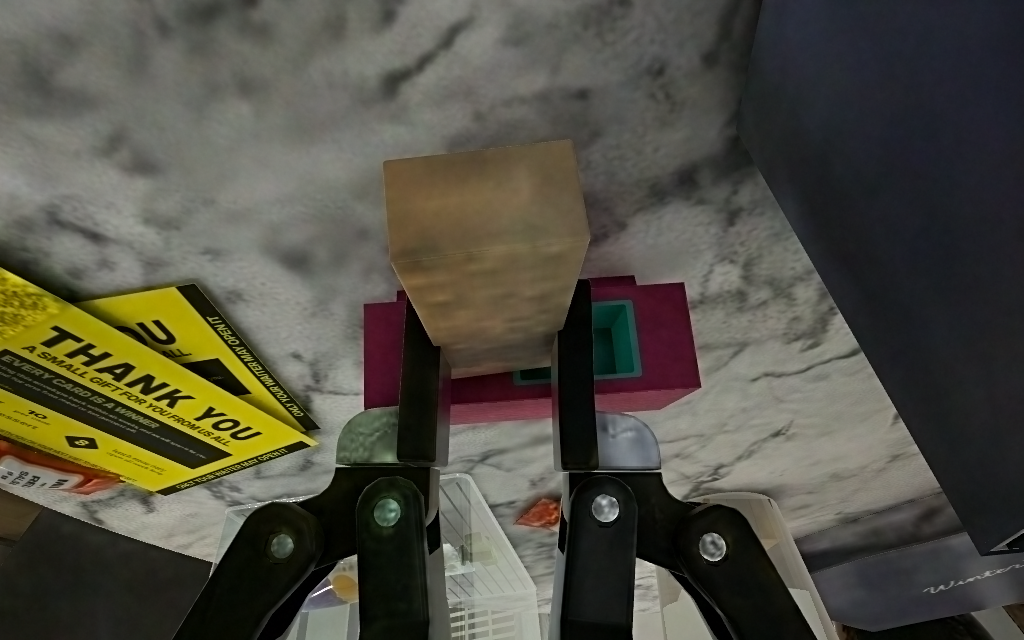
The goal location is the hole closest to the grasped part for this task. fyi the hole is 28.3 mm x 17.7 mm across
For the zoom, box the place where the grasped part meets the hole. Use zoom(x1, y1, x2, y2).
zoom(300, 70, 710, 480)
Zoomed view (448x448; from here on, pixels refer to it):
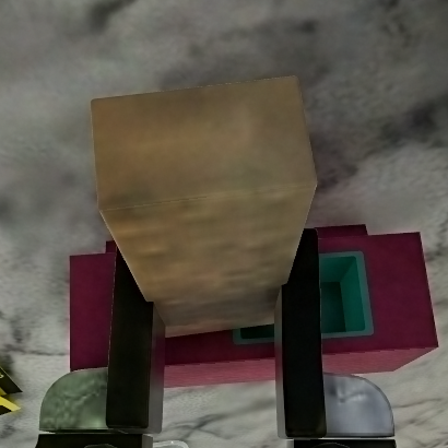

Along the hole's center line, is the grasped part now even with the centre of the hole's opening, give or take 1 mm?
yes

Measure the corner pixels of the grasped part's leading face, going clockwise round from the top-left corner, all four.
[157, 276], [266, 262], [275, 324], [164, 338]

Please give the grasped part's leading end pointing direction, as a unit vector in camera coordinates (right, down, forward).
[0.00, 0.29, 0.96]

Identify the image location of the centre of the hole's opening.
[299, 296]

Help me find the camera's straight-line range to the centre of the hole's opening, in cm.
15.0 cm

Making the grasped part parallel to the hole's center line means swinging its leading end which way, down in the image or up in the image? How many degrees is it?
1 degree up

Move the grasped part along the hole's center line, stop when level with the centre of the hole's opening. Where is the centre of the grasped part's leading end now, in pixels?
[216, 300]

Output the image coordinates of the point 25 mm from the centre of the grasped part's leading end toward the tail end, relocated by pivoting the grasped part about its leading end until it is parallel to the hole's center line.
[214, 268]

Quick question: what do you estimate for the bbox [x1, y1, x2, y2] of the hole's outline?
[235, 255, 365, 339]

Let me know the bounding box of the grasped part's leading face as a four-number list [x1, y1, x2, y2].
[157, 262, 275, 338]

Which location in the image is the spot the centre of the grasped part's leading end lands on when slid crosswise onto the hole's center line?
[299, 296]

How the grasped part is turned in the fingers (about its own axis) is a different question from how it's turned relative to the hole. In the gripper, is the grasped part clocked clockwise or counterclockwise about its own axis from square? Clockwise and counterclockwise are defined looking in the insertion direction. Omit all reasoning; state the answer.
counterclockwise

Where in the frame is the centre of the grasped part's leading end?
[216, 299]

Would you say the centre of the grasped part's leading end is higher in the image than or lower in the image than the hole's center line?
lower

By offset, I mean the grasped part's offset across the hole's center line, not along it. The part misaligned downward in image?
Yes

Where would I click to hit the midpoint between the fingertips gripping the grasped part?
[218, 241]

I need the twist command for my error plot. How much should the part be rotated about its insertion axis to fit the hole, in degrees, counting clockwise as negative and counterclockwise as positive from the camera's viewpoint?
-3°

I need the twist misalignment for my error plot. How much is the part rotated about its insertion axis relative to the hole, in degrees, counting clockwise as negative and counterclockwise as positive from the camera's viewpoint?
3°

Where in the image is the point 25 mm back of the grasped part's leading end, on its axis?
[213, 267]
